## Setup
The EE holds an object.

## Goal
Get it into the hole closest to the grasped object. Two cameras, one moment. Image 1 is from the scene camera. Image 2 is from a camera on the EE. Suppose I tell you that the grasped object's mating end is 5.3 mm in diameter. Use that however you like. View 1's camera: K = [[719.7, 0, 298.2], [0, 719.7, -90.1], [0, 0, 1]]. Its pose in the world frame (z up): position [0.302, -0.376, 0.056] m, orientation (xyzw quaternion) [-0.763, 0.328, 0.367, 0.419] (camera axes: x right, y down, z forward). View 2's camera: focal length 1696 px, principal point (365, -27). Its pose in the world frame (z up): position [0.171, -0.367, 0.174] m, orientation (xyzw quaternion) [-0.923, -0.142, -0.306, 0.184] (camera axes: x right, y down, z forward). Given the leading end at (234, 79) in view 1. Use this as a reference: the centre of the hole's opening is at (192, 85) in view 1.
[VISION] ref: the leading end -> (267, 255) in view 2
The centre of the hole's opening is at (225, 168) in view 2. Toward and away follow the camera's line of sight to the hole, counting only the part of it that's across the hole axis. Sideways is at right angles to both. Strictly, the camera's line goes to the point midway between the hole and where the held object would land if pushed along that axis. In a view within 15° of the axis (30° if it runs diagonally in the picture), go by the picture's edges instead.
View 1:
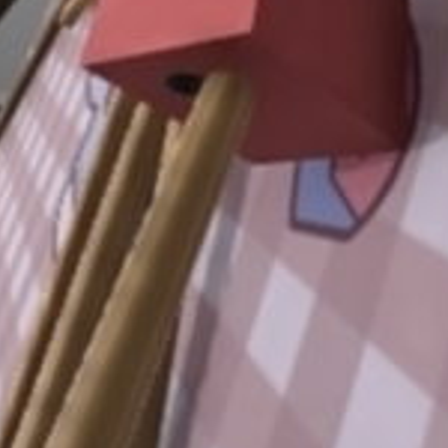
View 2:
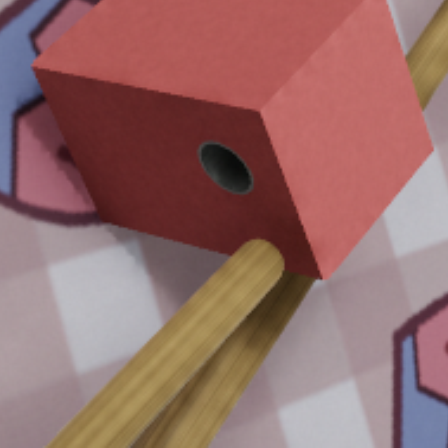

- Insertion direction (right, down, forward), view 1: [0.11, -0.80, 0.60]
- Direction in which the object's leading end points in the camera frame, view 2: [0.48, -0.43, 0.77]
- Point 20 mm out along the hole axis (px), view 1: (149, 288)
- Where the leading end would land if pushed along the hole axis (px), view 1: (238, 58)

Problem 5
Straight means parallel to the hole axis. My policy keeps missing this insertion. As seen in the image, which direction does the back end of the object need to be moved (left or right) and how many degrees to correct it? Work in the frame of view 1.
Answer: Right, 11.4 degrees

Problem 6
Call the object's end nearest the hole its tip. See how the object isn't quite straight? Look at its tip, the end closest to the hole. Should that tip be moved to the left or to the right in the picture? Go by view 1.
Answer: Left

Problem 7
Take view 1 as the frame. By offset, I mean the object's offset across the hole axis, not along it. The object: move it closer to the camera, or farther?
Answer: Farther
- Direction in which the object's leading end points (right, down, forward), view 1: [0.31, -0.76, 0.58]
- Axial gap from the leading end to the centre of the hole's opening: 2 mm
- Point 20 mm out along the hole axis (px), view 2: (103, 298)
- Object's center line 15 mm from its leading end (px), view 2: (187, 340)

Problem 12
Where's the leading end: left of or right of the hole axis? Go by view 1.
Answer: Right

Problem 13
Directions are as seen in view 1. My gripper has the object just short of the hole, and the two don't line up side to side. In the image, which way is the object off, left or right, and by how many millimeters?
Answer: Right, 4 mm
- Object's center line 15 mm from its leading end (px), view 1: (172, 236)
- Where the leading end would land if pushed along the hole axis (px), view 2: (279, 240)
